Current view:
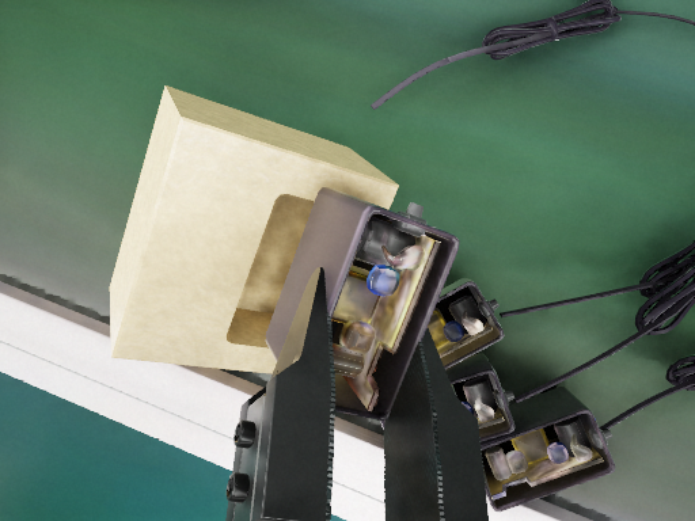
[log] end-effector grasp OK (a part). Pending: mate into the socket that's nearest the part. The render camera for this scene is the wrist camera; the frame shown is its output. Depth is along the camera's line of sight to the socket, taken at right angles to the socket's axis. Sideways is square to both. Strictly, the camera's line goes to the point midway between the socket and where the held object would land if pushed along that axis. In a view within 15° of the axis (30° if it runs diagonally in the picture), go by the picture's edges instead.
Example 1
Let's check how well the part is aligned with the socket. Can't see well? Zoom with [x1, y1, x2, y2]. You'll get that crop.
[190, 130, 510, 450]
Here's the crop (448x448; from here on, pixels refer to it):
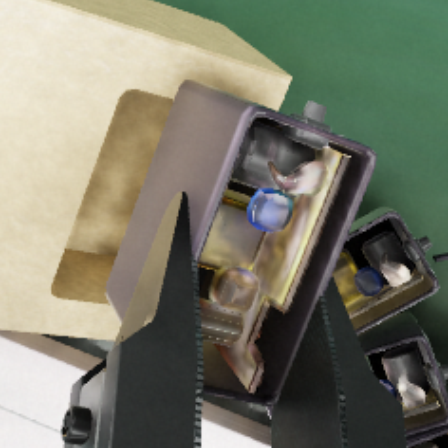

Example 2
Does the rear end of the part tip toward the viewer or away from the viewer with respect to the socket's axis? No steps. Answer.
toward

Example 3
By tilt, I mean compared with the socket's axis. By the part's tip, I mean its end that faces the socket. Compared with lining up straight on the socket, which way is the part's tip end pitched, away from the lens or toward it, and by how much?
Away from the lens, 13°

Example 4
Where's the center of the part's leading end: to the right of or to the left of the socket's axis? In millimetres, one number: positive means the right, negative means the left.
+10.0

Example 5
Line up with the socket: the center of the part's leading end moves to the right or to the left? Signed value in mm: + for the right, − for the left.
-10.0

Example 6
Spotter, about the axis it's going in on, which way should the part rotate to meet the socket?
Counterclockwise

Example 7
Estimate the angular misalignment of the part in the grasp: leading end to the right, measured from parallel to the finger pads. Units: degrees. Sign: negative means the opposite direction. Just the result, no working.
0

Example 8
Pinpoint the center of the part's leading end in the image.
[195, 203]

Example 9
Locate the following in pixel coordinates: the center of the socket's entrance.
[143, 208]

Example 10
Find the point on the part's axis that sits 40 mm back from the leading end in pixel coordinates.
[266, 265]

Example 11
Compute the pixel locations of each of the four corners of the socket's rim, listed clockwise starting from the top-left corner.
[123, 85], [241, 117], [160, 311], [47, 297]

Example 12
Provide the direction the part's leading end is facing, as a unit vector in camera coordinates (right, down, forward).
[-0.33, -0.23, 0.92]

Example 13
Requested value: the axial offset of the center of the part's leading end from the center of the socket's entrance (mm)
8.6 mm

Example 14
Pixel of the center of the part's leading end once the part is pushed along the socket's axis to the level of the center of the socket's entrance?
[182, 186]

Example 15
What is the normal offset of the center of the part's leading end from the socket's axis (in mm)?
10.0 mm
